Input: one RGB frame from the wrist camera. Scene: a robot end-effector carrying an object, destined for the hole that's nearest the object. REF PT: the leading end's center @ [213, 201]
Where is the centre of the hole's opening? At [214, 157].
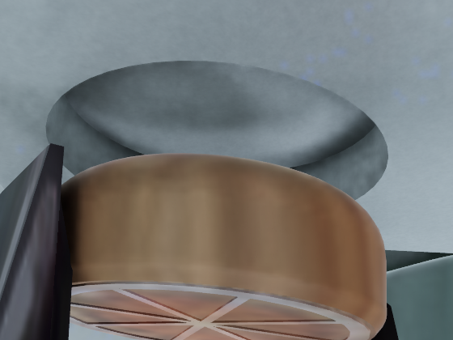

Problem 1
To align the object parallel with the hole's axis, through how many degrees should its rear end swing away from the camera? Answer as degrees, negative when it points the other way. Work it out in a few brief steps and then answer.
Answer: If it were straight, the object would be seen about 66° from end-on
It's seen about 71° from end-on
Its rear end leans 71 - 66 = 5° away from the camera, so its leading end points towards the camera
Final answer: -5
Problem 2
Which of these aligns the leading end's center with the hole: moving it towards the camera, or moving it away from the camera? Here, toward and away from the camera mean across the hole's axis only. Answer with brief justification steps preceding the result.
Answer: Leading end at [213, 201], hole at [214, 157]
Gap along the axis ≈ 9.7 mm
Pushed straight in, it lands at [218, 150]
Its miss has a component of 6.8 px towards the camera
Scale that way ≈ 2.62 px/mm
Offset = 6.8 / 2.62 = 2.6 mm
Final answer: Away
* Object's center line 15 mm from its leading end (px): [205, 290]
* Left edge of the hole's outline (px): [47, 140]
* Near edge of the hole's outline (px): [222, 62]
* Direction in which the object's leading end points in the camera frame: [0.10, -0.90, 0.42]
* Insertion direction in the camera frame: [0.10, -0.86, 0.49]
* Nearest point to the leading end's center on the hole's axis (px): [209, 207]
